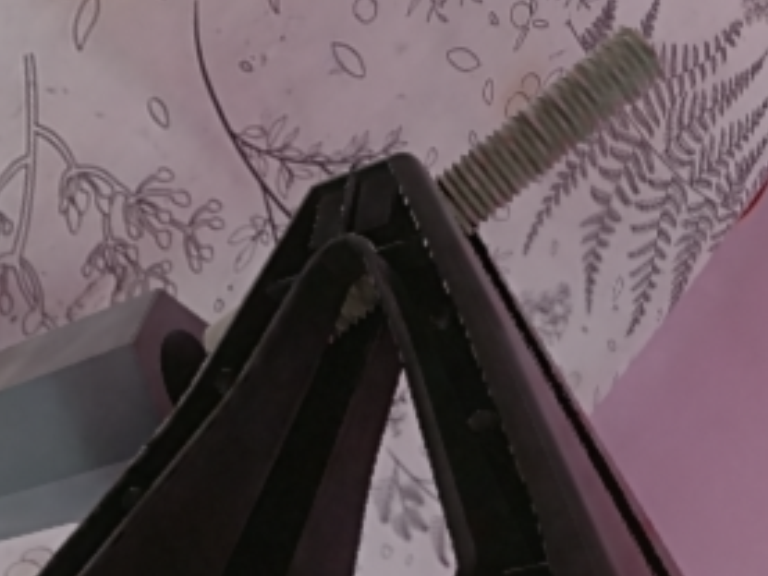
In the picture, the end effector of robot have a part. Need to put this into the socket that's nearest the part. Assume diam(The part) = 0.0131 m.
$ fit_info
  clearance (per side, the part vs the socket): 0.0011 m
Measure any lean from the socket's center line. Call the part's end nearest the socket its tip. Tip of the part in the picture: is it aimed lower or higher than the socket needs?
lower
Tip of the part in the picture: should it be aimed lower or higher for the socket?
higher
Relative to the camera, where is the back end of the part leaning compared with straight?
Away from the camera
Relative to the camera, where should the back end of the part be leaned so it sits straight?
Toward the camera
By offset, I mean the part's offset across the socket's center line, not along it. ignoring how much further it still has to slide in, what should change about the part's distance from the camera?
make it farther
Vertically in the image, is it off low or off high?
Low
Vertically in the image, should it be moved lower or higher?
Higher
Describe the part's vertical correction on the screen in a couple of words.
Move it up
